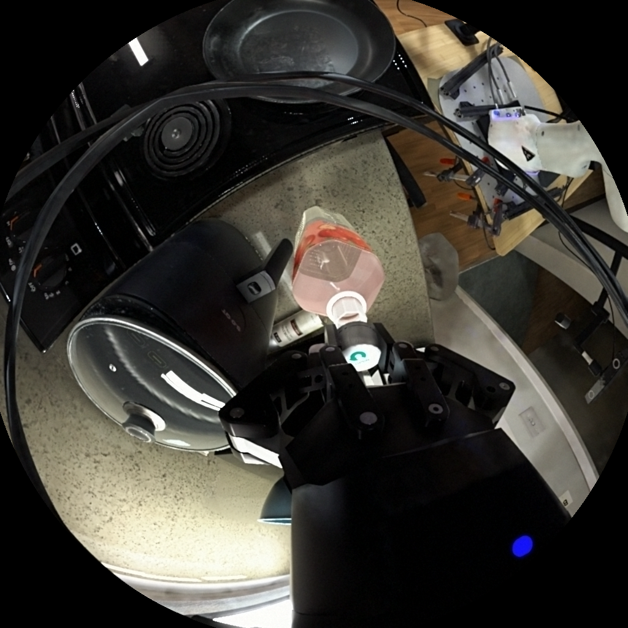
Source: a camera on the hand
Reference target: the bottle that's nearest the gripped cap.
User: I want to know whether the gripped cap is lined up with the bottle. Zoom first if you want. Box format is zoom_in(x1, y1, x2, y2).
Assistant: zoom_in(300, 280, 400, 380)
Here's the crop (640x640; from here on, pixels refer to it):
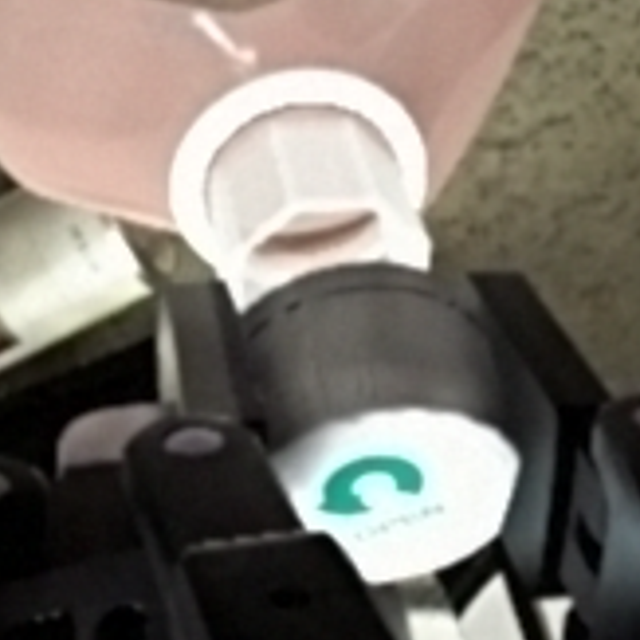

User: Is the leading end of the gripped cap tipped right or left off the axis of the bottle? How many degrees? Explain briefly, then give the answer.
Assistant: Leading end at [352, 361]
20 mm back along its center line: [378, 499]
If it were straight, that would be at [389, 486]
The difference has a component of 13.6 px left
At about 9.59 px/mm, that's 13.6 / 9.59 = 1.4 mm
Its rear end leans asin(1.4 / 20) = 4° that way, so its leading end points right
Answer: right, 4 degrees

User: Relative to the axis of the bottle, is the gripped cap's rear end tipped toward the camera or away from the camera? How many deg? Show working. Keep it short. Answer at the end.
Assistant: If it were straight, the gripped cap would be seen about 43° from end-on
It's seen about 47° from end-on
Its rear end leans 47 - 43 = 4° away from the camera, so its leading end points toward the camera
Answer: away, 4 degrees

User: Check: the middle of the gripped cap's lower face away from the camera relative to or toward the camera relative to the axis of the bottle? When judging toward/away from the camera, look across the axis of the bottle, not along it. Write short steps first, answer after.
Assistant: Leading end at [352, 361], bottle at [328, 283]
Gap along the axis ≈ 8.9 mm
Pushed straight on, it lands at [337, 313]
Its miss has a component of 30.9 px away from the camera
Scale that way ≈ 6.5 px/mm
Offset = 30.9 / 6.5 = 4.8 mm
Answer: away
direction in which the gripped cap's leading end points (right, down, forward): [-0.01, -0.65, 0.76]
